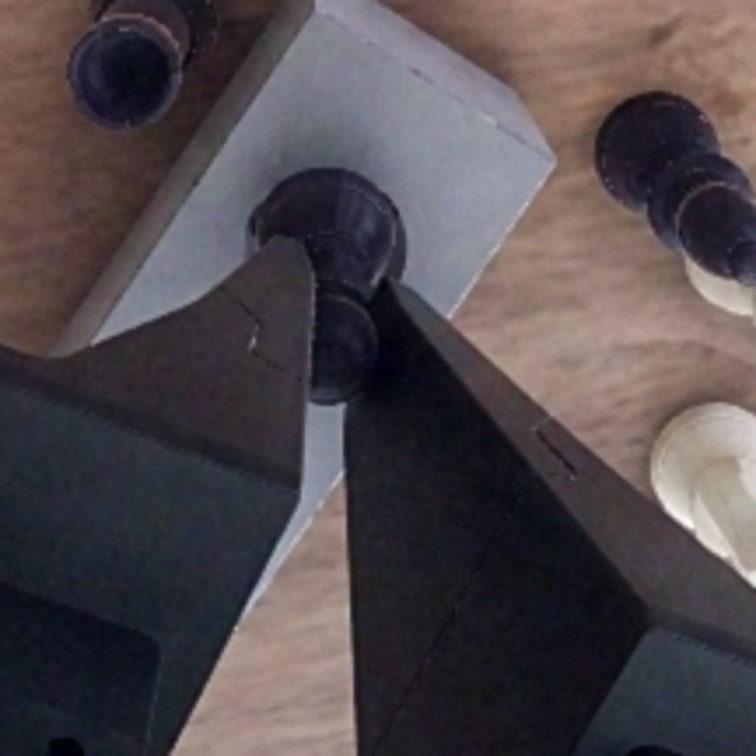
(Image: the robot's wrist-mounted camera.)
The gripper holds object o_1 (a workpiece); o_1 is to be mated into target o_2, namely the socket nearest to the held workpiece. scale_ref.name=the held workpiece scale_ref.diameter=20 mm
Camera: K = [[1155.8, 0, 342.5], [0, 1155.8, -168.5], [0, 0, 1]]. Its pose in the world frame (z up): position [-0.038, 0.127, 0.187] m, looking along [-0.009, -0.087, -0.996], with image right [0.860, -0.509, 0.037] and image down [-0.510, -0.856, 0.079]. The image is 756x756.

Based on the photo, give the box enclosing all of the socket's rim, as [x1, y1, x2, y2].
[242, 168, 407, 328]

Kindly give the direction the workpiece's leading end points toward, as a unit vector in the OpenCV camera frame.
[-0.02, -0.24, 0.97]

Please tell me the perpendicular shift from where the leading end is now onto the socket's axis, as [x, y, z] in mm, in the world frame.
[-2.4, -4.0, 0.0]

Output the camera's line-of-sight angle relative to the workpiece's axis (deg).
33°

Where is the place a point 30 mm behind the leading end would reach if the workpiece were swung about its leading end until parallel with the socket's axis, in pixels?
(331, 337)

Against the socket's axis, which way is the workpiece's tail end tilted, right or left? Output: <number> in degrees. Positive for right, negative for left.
-1

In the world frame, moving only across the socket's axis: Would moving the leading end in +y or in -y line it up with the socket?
-y

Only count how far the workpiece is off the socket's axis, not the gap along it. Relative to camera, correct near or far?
Far

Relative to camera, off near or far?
Near

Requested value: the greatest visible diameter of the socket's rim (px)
165 px

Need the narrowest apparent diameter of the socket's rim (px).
158 px

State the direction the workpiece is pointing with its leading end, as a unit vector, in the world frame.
[0.09, 0.13, -0.99]

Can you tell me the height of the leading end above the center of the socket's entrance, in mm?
3.6 mm

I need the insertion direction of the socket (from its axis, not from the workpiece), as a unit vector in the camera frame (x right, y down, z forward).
[-0.04, -0.08, 1.00]

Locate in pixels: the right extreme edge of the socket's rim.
(407, 244)

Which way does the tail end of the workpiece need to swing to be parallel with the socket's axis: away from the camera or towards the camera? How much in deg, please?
towards, 9°

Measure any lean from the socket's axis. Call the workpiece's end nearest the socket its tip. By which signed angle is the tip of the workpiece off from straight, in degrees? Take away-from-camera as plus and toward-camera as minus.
-9°

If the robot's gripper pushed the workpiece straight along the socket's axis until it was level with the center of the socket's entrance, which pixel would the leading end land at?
(324, 218)

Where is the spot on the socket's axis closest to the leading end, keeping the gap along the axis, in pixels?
(325, 260)

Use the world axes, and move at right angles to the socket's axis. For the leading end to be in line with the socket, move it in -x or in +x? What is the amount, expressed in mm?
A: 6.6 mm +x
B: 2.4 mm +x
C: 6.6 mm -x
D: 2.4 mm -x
D

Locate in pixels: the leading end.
(325, 229)

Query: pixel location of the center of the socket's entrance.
(325, 249)
